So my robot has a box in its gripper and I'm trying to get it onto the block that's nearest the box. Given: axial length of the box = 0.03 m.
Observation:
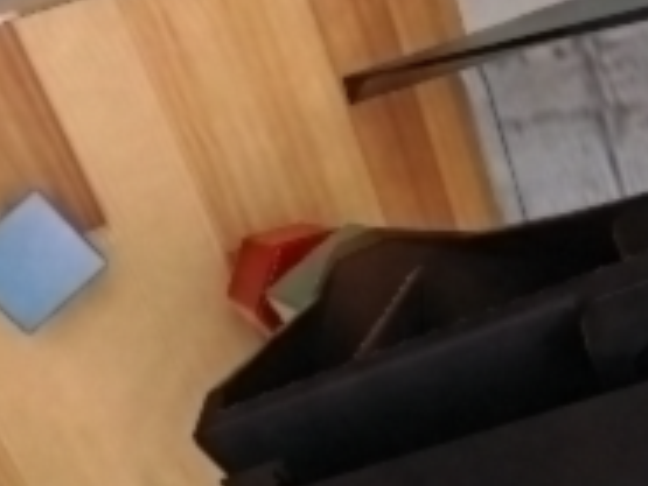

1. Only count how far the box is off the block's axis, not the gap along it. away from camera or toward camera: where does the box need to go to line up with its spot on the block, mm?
away from camera, 11 mm
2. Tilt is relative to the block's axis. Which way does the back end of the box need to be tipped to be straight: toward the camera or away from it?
The back end needs to be tipped toward the camera.
